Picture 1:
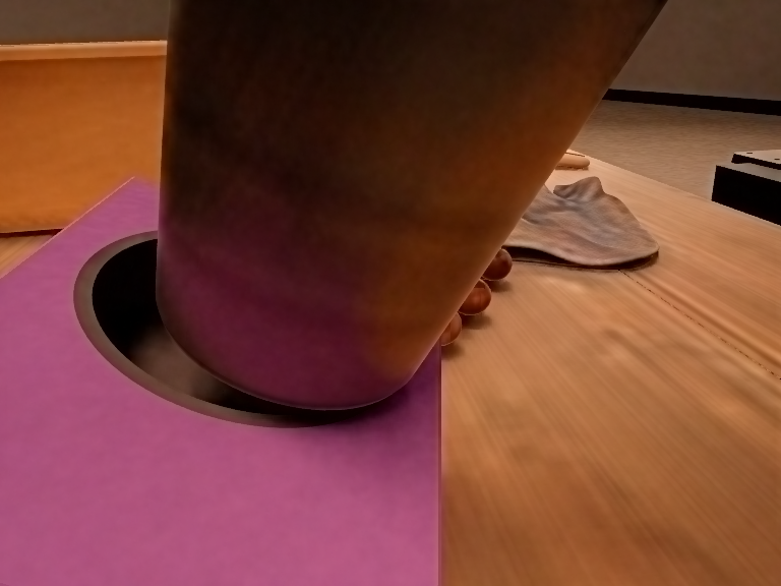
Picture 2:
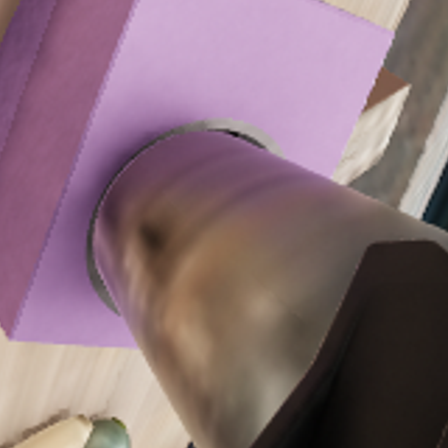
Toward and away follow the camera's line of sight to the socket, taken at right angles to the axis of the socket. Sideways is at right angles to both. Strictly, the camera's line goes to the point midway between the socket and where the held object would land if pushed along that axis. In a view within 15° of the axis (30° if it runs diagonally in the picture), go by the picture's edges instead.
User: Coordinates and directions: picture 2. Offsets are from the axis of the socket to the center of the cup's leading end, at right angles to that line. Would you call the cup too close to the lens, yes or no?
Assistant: Yes
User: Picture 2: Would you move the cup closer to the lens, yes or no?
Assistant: No
